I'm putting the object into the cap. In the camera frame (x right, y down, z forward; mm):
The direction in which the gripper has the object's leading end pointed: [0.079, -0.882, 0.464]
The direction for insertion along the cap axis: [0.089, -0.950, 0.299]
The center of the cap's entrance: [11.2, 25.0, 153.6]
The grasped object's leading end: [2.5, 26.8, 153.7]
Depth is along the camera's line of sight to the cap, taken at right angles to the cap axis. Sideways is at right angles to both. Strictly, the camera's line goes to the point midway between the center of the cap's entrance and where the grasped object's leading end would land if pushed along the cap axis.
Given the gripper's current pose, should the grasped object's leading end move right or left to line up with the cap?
Right
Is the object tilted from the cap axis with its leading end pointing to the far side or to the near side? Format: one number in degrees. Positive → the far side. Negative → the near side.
10
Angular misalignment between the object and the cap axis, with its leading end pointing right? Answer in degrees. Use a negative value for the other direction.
-1
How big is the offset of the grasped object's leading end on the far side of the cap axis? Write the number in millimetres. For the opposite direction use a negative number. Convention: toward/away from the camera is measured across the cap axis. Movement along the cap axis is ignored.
0
